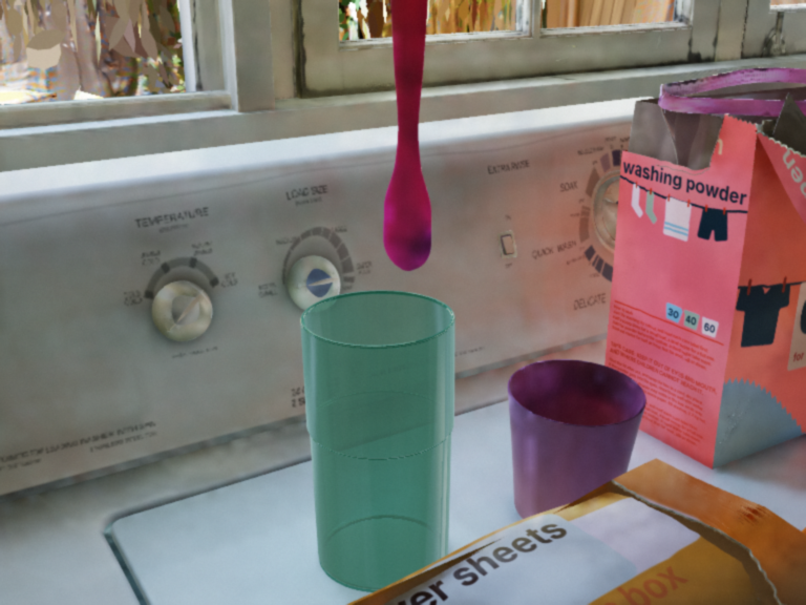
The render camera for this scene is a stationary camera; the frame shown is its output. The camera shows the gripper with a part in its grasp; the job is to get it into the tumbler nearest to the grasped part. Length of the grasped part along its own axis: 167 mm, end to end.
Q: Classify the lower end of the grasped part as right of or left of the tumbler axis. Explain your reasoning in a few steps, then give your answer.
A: Leading end at (407, 270), tumbler at (377, 317)
Gap along the axis ≈ 11.4 mm
Pushed straight in, it lands at (407, 290)
Its miss has a component of 29.7 px right
Scale that way ≈ 1.91 px/mm
Offset = 29.7 / 1.91 = 15.5 mm
=> right
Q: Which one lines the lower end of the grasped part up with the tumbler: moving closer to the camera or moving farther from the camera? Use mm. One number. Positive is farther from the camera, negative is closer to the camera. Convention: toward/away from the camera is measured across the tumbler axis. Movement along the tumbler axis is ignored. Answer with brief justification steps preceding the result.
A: Leading end at (407, 270), tumbler at (377, 317)
Gap along the axis ≈ 11.4 mm
Pushed straight in, it lands at (407, 290)
Its miss has a component of 26.5 px farther from the camera
Scale that way ≈ 0.66 px/mm
Offset = 26.5 / 0.66 = 40.2 mm
=> -40.2
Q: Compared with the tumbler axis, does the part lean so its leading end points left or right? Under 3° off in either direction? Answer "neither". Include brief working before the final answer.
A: Leading end at (407, 270)
50 mm back along its center line: (407, 178)
If it were straight, that would be at (406, 178)
The difference has a component of 0.9 px right
At about 1.92 px/mm, that's 0.9 / 1.92 = 0.5 mm
Its tail end leans asin(0.5 / 50) = 1° that way, so its leading end points left
=> neither
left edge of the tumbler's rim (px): (304, 317)
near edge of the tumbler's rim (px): (376, 345)
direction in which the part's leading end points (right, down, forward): [0.00, 0.94, 0.35]
